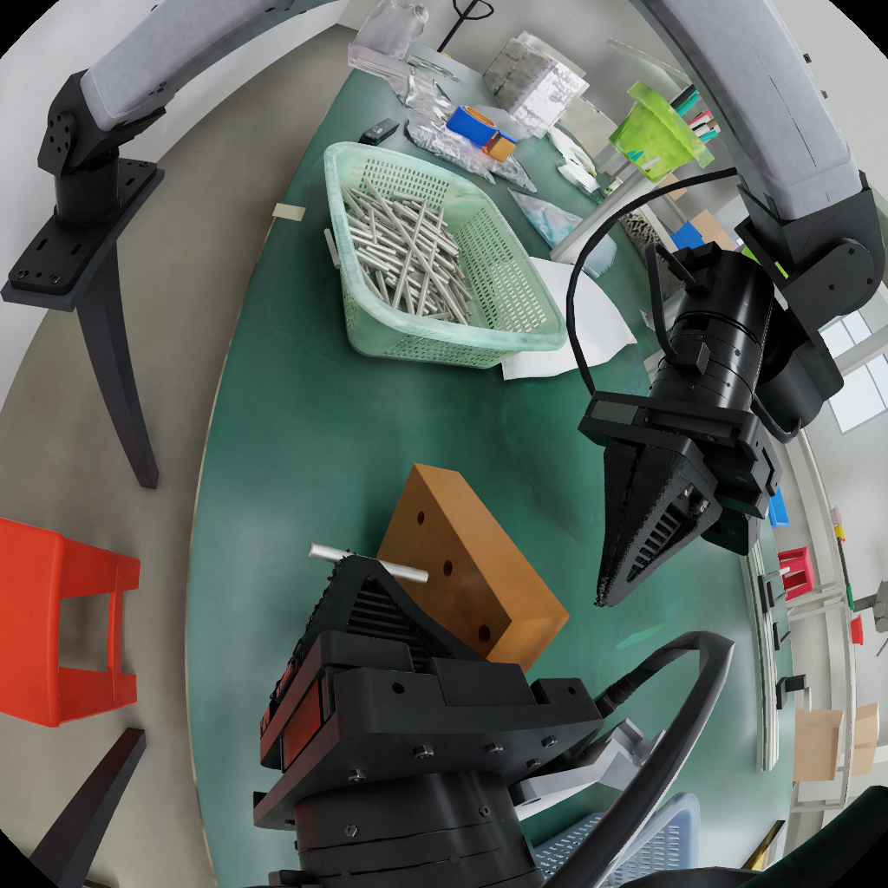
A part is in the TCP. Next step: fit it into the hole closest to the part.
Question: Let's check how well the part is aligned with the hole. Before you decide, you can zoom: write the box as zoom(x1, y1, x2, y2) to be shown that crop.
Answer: zoom(380, 520, 500, 640)
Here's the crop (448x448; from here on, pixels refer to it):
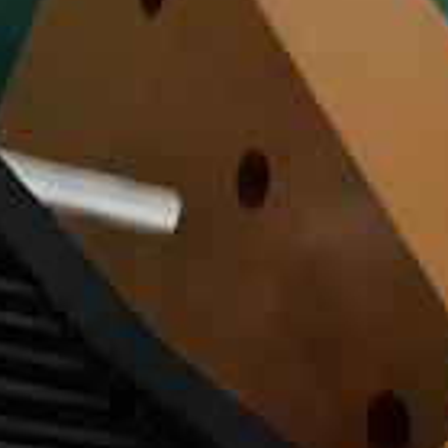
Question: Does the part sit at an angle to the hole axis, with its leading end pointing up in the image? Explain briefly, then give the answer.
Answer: Leading end at x=170, y=214
10 mm back along its center line: x=99, y=198
If it were straight, that would be at x=97, y=209
The difference has a component of 10.8 px up in the image
At about 8.25 px/mm, that's 10.8 / 8.25 = 1.3 mm
Its rear end leans asin(1.3 / 10) = 7° that way, so its leading end points down in the image
So: no
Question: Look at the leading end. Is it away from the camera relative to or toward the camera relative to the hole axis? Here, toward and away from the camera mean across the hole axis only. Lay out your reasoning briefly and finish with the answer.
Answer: Leading end at x=170, y=214, hole at x=252, y=179
Gap along the axis ≈ 8.9 mm
Pushed straight in, it lands at x=232, y=217
Its miss has a component of 17.2 px away from the camera
Scale that way ≈ 4.1 px/mm
Offset = 17.2 / 4.1 = 4.2 mm
So: away
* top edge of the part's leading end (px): x=175, y=189
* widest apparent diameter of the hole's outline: 63 px
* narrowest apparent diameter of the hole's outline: 33 px
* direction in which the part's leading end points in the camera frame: [0.84, 0.33, 0.43]
